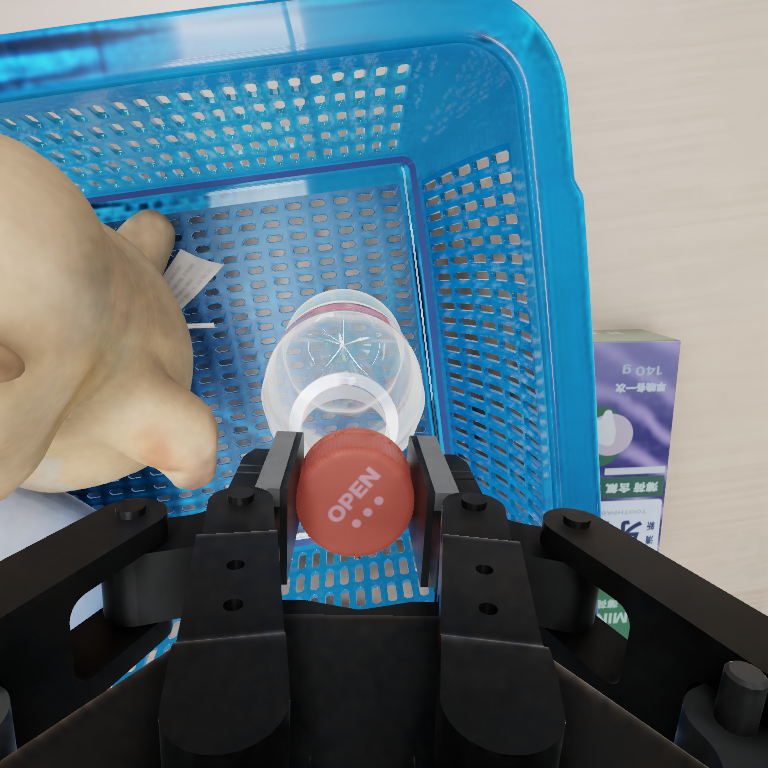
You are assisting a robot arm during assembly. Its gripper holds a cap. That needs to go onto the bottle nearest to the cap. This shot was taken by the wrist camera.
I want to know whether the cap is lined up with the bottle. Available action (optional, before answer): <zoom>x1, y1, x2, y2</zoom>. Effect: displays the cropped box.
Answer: <zoom>250, 270, 520, 540</zoom>
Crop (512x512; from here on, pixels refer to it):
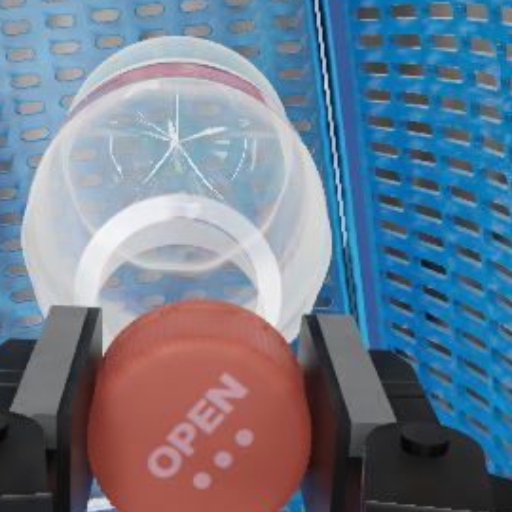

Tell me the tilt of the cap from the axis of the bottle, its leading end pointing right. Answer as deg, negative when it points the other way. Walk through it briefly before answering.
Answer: Leading end at (199, 399)
10 mm back along its center line: (199, 428)
If it were straight, that would be at (201, 430)
The difference has a component of 1.3 px left
At about 7.84 px/mm, that's 1.3 / 7.84 = 0.2 mm
Its back end leans asin(0.2 / 10) = 1° that way, so its leading end points right
=> 1

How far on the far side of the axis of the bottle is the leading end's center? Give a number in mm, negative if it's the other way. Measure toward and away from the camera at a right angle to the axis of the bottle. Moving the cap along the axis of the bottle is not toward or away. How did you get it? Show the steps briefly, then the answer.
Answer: Leading end at (199, 399), bottle at (178, 297)
Gap along the axis ≈ 22.3 mm
Pushed straight on, it lands at (196, 344)
Its miss has a component of 47.0 px away from the camera
Scale that way ≈ 6.16 px/mm
Offset = 47.0 / 6.16 = 7.6 mm
=> 7.6
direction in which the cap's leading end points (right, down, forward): [-0.05, -0.21, 0.98]
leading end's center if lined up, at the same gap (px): (178, 347)
